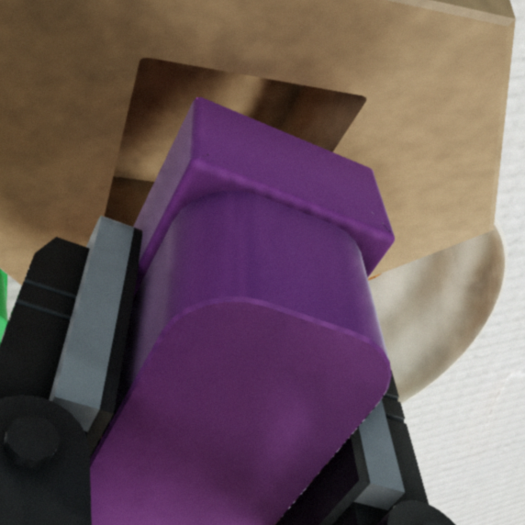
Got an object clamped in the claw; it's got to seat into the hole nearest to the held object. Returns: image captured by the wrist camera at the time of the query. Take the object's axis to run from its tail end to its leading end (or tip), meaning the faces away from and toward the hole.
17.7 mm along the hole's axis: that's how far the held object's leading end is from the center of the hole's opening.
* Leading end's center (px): (206, 279)
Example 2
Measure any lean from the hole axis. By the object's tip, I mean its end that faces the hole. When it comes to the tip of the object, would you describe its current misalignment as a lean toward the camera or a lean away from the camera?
Away
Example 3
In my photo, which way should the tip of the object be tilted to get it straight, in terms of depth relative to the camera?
Toward the camera
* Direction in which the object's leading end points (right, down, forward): [-0.04, -0.57, 0.82]
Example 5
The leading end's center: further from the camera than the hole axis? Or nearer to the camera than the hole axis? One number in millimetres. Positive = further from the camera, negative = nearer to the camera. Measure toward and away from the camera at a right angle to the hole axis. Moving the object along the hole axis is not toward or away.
-0.6
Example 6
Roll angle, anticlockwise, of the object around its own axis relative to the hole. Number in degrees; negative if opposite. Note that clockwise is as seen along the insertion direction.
-10
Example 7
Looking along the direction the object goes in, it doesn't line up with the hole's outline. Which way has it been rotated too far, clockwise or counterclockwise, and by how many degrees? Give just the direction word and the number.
clockwise 10
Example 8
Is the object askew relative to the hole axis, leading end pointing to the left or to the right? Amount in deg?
1° right
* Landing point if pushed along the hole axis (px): (206, 193)
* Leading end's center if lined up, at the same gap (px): (207, 280)
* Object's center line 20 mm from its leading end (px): (203, 364)
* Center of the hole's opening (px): (207, 194)
